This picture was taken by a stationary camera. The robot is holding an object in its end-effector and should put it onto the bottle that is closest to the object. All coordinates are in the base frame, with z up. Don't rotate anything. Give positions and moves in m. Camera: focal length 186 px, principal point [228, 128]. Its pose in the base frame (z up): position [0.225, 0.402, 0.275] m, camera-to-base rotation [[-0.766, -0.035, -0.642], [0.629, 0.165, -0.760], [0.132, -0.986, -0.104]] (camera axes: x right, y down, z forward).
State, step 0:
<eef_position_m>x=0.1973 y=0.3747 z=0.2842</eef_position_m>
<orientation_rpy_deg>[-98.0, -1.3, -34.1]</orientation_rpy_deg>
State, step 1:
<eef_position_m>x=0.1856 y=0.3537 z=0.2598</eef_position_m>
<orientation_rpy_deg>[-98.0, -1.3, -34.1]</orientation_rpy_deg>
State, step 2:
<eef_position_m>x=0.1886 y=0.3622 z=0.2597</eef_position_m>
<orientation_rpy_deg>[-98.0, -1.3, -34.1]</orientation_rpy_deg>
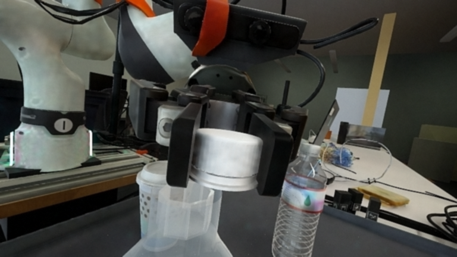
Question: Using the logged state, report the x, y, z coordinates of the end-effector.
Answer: x=0.1886 y=0.3622 z=0.2597
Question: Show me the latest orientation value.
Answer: [-98.0, -1.3, -34.1]
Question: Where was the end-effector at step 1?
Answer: x=0.1856 y=0.3537 z=0.2598
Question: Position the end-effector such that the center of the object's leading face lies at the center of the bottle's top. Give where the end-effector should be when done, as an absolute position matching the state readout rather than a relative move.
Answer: x=0.1969 y=0.3518 z=0.2508
